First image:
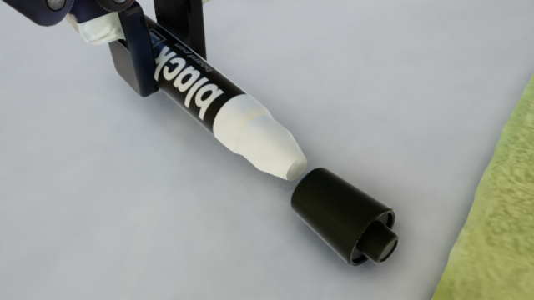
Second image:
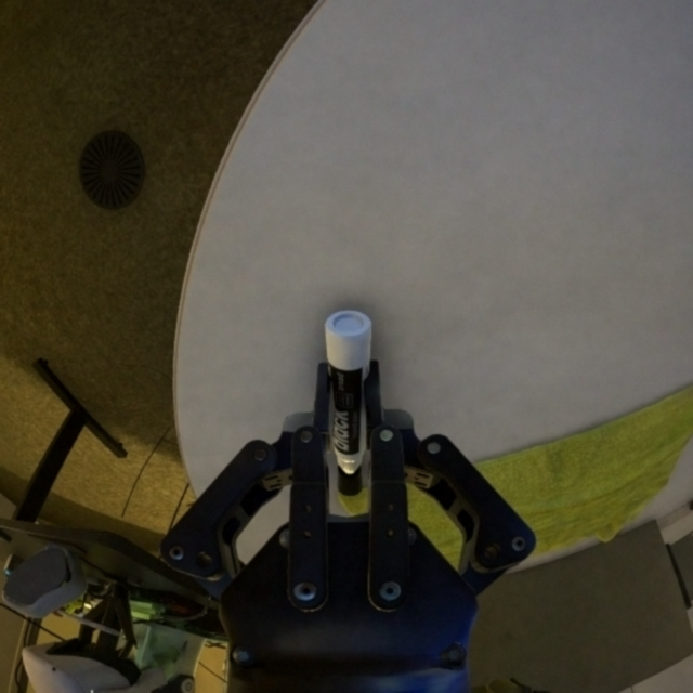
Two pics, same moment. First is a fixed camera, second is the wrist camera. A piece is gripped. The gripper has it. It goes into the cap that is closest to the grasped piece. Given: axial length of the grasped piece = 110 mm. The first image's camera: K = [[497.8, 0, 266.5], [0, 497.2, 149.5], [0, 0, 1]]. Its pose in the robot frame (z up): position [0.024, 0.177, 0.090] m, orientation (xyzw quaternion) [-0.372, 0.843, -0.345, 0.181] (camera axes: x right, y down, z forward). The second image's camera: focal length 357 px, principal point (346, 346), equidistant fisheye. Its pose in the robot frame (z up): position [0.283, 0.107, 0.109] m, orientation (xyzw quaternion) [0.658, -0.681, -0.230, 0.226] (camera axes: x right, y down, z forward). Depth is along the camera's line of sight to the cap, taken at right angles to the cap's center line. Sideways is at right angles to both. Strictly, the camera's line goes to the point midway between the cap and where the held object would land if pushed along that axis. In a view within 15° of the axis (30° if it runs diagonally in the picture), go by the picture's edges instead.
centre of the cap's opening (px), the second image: (349, 467)
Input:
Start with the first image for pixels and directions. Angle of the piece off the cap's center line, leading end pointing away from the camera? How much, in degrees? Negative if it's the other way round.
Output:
1
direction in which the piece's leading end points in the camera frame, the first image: [0.64, 0.54, -0.54]
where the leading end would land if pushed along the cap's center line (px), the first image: (311, 179)
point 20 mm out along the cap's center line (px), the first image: (264, 154)
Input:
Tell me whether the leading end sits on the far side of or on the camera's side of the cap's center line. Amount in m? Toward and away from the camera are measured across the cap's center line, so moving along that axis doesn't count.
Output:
0.003 m to the camera's side
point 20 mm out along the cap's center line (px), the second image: (348, 449)
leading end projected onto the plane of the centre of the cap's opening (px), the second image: (349, 472)
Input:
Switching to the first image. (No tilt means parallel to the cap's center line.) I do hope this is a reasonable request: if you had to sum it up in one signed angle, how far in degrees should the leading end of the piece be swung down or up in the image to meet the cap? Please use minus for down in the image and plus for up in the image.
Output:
+2°
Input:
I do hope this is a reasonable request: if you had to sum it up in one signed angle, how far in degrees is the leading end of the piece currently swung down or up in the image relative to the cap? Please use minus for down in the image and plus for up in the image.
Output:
-2°
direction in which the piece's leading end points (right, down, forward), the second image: [0.01, 0.77, 0.64]
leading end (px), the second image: (349, 468)
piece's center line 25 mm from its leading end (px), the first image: (242, 124)
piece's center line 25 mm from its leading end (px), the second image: (349, 445)
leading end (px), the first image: (296, 169)
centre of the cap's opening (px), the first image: (310, 190)
